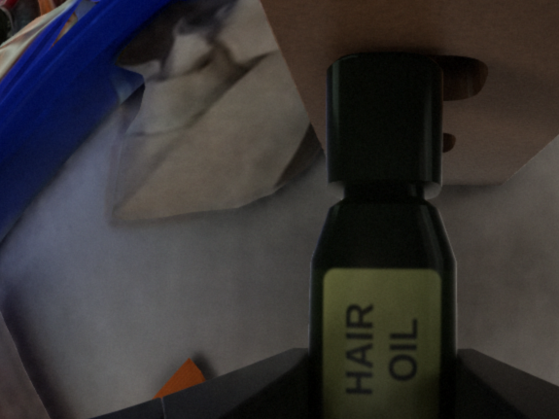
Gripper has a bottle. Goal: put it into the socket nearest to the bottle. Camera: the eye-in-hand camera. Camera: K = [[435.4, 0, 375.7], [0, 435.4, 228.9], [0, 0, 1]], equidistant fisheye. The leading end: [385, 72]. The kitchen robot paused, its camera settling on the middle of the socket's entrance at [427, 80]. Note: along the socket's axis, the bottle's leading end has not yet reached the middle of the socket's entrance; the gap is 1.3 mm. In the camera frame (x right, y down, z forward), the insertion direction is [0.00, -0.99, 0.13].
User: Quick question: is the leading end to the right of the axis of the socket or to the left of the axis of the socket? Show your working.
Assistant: Leading end at [385, 72], socket at [427, 80]
Gap along the axis ≈ 1.3 mm
Pushed straight in, it lands at [385, 67]
Its miss has a component of 41.7 px to the left
Scale that way ≈ 4.77 px/mm
Offset = 41.7 / 4.77 = 8.7 mm
Answer: Left
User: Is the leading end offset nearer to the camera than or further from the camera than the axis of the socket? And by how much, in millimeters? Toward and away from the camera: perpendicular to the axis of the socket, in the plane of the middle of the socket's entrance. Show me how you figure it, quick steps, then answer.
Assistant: Leading end at [385, 72], socket at [427, 80]
Gap along the axis ≈ 1.3 mm
Pushed straight in, it lands at [385, 67]
Its miss has a component of 14.0 px nearer to the camera
Scale that way ≈ 2.18 px/mm
Offset = 14.0 / 2.18 = 6.4 mm
Answer: Nearer, 6.4 mm
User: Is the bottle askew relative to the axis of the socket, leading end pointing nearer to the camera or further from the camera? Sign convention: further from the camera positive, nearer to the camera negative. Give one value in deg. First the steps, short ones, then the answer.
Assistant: Leading end at [385, 72]
50 mm back along its center line: [383, 327]
If it were straight, that would be at [385, 327]
The difference has a component of 0.3 px further from the camera
At about 0.61 px/mm, that's 0.3 / 0.61 = 0.5 mm
Its rear end leans asin(0.5 / 50) = 1° that way, so its leading end points nearer to the camera
Answer: -1
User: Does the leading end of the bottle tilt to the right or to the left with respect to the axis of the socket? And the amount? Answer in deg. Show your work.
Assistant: Leading end at [385, 72]
50 mm back along its center line: [383, 327]
If it were straight, that would be at [385, 327]
The difference has a component of 2.4 px to the left
At about 5.48 px/mm, that's 2.4 / 5.48 = 0.4 mm
Its rear end leans asin(0.4 / 50) = 0° that way
Answer: 0°
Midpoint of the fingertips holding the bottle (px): [390, 365]
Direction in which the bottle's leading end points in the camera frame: [0.01, -0.99, 0.12]
